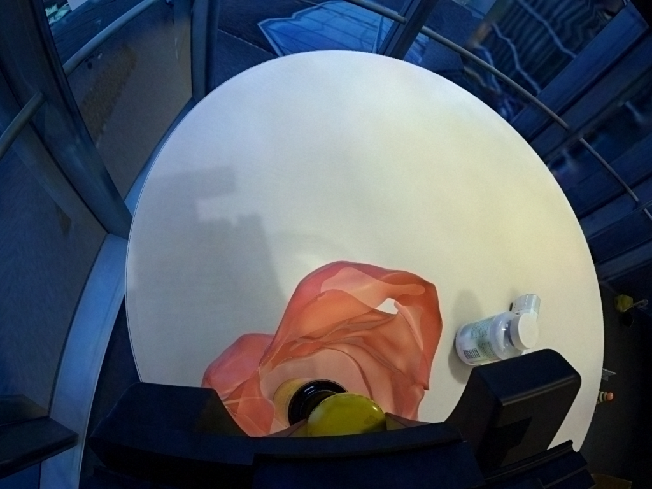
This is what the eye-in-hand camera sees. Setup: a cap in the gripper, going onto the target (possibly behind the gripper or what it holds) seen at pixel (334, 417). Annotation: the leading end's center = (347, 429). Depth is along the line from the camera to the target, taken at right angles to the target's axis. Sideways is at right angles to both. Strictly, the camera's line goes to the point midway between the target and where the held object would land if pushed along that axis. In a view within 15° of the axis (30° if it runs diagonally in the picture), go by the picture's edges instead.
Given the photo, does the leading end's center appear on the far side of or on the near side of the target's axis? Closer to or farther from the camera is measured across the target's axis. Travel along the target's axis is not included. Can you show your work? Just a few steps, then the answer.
Leading end at (347, 429), target at (334, 417)
Gap along the axis ≈ 37.7 mm
Pushed straight on, it lands at (324, 419)
Its miss has a component of 8.1 px to the near side
Scale that way ≈ 1.48 px/mm
Offset = 8.1 / 1.48 = 5.5 mm
Answer: Near side

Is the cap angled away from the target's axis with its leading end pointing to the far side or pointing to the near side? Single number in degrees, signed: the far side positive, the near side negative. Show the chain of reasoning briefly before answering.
Leading end at (347, 429)
10 mm back along its center line: (347, 433)
If it were straight, that would be at (354, 432)
The difference has a component of 5.7 px to the near side
At about 1.86 px/mm, that's 5.7 / 1.86 = 3.1 mm
Its tail end leans asin(3.1 / 10) = 18° that way, so its leading end points to the far side
Answer: +18

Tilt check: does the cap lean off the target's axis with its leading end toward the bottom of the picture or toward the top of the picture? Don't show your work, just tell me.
Up

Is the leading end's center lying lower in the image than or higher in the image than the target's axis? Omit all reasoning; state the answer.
Lower

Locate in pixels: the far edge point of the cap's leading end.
(381, 444)

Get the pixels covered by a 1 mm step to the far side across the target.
1.5

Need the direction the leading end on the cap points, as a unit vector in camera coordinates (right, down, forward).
[0.05, 0.37, 0.93]

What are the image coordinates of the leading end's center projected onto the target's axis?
(358, 426)

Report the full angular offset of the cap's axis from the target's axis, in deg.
21
